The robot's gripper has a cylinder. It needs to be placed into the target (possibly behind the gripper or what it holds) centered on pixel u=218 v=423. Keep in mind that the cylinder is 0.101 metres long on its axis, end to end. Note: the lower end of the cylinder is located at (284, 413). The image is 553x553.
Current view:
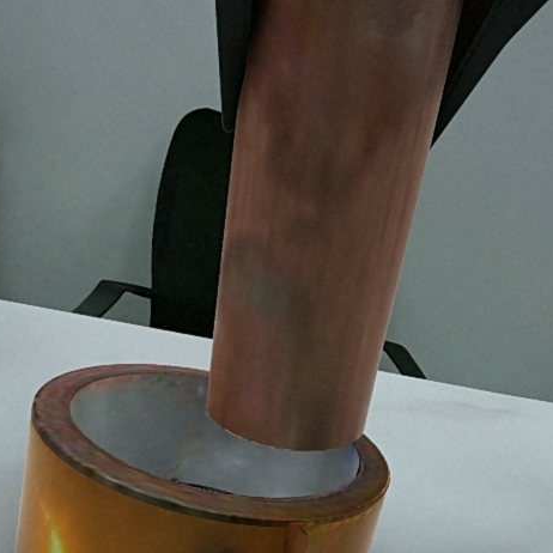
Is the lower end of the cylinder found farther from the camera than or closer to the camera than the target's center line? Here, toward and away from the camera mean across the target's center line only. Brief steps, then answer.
Lower end at (284, 413), target at (218, 423)
Gap along the axis ≈ 5.6 mm
Pushed straight in, it lands at (280, 432)
Its miss has a component of 5.9 px farther from the camera
Scale that way ≈ 1.3 px/mm
Offset = 5.9 / 1.3 = 4.5 mm
Final answer: farther
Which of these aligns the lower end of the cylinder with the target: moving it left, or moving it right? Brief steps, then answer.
Lower end at (284, 413), target at (218, 423)
Gap along the axis ≈ 5.6 mm
Pushed straight in, it lands at (280, 432)
Its miss has a component of 61.8 px right
Scale that way ≈ 3.68 px/mm
Offset = 61.8 / 3.68 = 16.8 mm
Final answer: left
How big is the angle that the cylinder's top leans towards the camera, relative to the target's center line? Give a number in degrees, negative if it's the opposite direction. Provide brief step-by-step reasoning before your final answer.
If it were straight, the cylinder would be seen about 72° from end-on
It's seen about 66° from end-on
Its top leans 72 - 66 = 6° closer to the camera, so its lower end points farther from the camera
Final answer: 6
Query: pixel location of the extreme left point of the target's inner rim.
(77, 390)
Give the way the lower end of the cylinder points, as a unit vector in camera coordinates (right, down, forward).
[-0.12, 0.93, 0.36]
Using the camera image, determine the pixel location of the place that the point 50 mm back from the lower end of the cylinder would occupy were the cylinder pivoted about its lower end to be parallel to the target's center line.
(332, 227)
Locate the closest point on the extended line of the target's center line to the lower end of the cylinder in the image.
(222, 404)
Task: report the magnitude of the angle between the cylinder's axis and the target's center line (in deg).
8°
